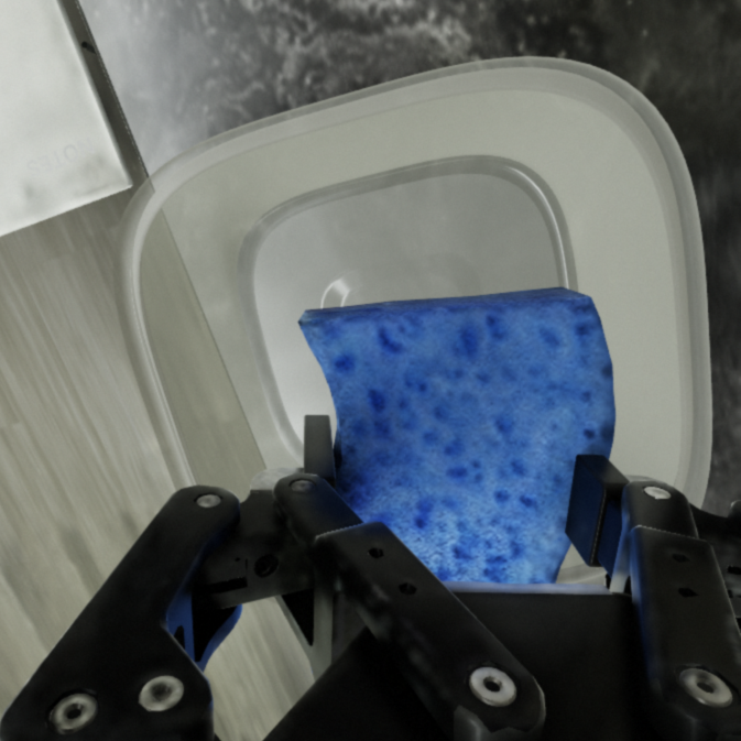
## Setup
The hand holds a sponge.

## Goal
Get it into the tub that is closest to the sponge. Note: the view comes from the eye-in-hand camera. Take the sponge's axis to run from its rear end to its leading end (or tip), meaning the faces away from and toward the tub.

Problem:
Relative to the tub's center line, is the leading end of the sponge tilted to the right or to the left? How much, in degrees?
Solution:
left, 10 deg

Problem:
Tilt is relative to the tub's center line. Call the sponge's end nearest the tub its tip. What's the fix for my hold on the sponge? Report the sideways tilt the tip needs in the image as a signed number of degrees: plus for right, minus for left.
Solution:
10°

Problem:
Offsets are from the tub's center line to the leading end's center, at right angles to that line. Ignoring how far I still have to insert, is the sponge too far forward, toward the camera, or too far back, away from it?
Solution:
It's too far back.

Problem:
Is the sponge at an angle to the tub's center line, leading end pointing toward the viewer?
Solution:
no

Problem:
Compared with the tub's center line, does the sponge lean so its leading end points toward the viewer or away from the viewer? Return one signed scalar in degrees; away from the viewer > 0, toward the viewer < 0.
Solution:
4

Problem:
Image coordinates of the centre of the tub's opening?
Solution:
(397,386)

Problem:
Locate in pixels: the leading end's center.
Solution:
(435,491)

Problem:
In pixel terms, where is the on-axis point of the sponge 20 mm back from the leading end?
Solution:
(447,529)

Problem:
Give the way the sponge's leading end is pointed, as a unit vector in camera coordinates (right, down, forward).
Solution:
[0.02, -0.27, 0.96]

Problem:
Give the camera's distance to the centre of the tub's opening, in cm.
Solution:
19.1 cm

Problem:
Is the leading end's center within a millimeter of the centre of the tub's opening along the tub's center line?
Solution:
no

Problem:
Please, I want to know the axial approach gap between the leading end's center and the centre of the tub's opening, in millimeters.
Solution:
24.6 mm

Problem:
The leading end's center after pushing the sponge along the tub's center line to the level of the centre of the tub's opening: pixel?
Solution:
(436,452)

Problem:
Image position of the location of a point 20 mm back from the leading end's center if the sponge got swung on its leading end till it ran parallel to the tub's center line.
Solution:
(433,532)
